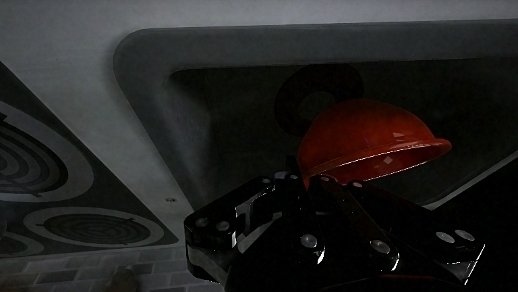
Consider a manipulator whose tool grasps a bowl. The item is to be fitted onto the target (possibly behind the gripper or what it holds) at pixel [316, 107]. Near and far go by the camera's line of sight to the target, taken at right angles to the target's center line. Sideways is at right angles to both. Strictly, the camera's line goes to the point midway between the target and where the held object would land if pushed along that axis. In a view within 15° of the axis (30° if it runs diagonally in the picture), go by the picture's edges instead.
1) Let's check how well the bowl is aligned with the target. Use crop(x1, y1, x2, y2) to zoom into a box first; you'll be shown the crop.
crop(210, 20, 400, 210)
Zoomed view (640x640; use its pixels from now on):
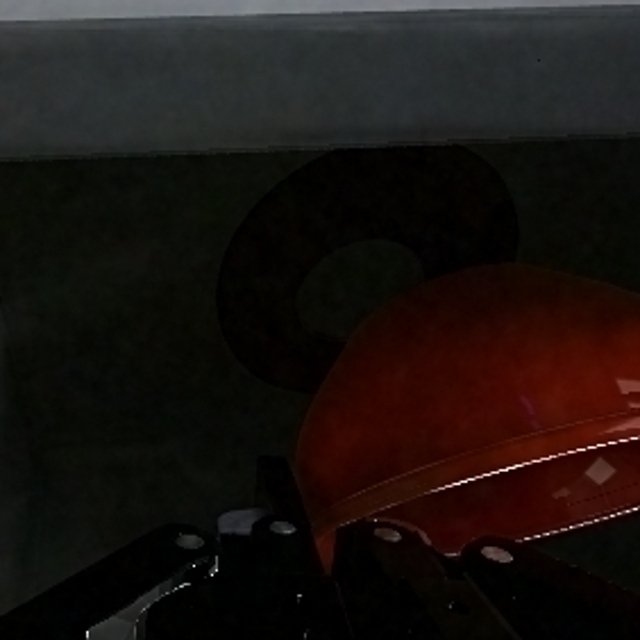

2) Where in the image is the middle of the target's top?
[359, 295]

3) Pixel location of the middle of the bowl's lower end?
[443, 321]

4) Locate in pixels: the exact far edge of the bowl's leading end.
[459, 354]

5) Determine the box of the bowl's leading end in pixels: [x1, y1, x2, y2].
[344, 258, 552, 369]

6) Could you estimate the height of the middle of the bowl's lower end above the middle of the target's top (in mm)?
20.2

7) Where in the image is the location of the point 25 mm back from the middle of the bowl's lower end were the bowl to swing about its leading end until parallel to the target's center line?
[480, 388]

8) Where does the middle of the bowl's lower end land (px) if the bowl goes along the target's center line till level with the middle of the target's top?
[418, 275]

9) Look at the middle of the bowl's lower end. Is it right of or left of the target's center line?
right

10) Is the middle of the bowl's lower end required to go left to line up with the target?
yes

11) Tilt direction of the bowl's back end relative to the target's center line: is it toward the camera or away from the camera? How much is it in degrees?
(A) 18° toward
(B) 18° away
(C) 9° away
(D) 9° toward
B

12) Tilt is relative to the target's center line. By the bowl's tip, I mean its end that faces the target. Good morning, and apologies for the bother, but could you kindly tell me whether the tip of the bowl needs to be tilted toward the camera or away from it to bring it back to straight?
Away
